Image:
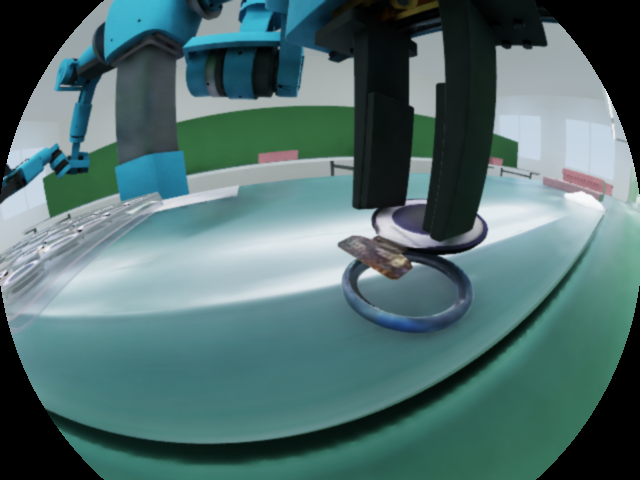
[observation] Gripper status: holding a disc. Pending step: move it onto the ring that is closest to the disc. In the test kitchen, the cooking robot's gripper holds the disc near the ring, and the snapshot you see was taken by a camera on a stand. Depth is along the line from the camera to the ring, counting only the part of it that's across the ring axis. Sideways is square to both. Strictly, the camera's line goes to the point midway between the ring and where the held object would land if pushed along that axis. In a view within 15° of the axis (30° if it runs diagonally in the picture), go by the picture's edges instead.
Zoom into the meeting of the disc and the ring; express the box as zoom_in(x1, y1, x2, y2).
zoom_in(290, 130, 570, 410)
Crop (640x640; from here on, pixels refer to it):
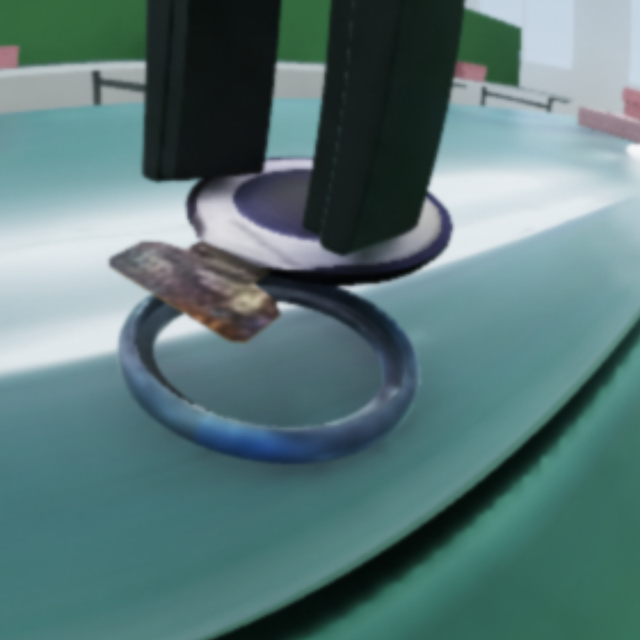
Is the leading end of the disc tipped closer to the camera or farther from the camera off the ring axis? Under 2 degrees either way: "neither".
farther
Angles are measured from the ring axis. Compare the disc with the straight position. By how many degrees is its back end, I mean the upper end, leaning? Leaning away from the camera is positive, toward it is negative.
-7°
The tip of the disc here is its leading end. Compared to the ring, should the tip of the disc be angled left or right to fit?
Left.
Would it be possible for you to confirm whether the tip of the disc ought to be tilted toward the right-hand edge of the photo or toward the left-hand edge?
It ought to be tilted toward the left-hand edge.
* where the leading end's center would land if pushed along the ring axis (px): (283, 321)
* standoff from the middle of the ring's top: 16 mm
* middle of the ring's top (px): (273, 332)
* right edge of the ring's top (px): (421, 352)
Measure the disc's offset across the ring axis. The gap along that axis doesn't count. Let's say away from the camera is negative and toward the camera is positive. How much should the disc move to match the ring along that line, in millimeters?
+4 mm
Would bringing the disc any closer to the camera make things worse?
No
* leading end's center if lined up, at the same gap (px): (286, 238)
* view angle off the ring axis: 59 degrees
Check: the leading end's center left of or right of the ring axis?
right
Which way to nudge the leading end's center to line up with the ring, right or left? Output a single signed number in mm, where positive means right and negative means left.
-1
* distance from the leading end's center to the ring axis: 4 mm
